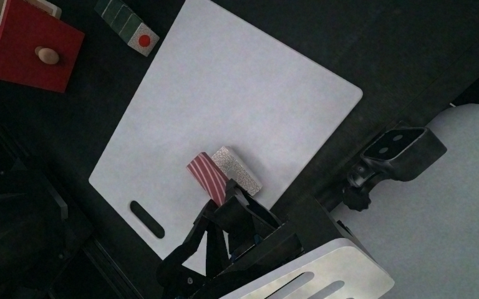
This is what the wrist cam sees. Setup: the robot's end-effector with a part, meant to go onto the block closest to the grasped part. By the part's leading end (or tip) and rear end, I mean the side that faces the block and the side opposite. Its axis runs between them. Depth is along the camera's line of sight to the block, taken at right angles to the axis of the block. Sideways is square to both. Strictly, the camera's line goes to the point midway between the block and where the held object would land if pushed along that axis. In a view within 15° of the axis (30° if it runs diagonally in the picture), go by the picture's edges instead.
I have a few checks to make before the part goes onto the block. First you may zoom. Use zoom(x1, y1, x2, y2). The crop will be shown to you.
zoom(170, 150, 270, 250)
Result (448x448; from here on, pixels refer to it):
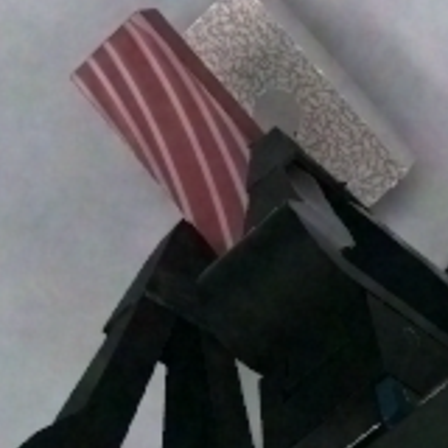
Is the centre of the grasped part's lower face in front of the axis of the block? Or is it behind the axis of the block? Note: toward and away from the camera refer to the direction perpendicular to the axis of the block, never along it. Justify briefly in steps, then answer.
Leading end at (222, 155), block at (276, 114)
Gap along the axis ≈ 33.7 mm
Pushed straight on, it lands at (267, 129)
Its miss has a component of 14.9 px away from the viewer
Scale that way ≈ 3.37 px/mm
Offset = 14.9 / 3.37 = 4.4 mm
Answer: Behind
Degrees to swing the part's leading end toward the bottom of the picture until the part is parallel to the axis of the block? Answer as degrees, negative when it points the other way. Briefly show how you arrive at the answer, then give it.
Leading end at (222, 155)
10 mm back along its center line: (205, 165)
If it were straight, that would be at (205, 165)
The difference has a component of 0.2 px toward the bottom of the picture
At about 4.45 px/mm, that's 0.2 / 4.45 = 0.0 mm
Its rear end leans asin(0.0 / 10) = 0° that way
Answer: 0
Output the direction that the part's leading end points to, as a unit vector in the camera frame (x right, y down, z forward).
[0.26, -0.03, 0.96]
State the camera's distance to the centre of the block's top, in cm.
22.6 cm
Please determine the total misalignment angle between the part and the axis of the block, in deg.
0°
